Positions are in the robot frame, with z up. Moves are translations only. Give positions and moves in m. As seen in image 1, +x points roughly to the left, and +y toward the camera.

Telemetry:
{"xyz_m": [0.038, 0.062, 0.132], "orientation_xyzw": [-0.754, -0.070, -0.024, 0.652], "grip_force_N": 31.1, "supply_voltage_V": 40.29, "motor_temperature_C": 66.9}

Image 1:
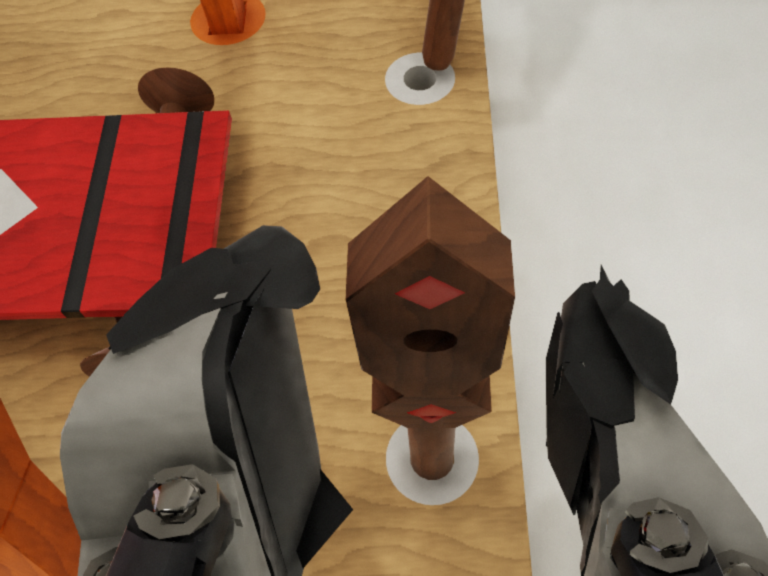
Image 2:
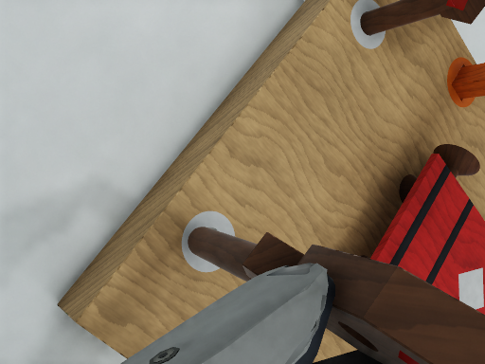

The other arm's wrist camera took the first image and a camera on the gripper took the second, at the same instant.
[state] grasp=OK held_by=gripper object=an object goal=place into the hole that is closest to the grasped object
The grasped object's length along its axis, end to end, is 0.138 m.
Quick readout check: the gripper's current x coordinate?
0.038 m
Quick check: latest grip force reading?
31.1 N
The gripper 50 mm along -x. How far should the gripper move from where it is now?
[-0.050, 0.000, 0.000]
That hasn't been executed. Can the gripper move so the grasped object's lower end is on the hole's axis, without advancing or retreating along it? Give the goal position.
[0.043, 0.066, 0.132]
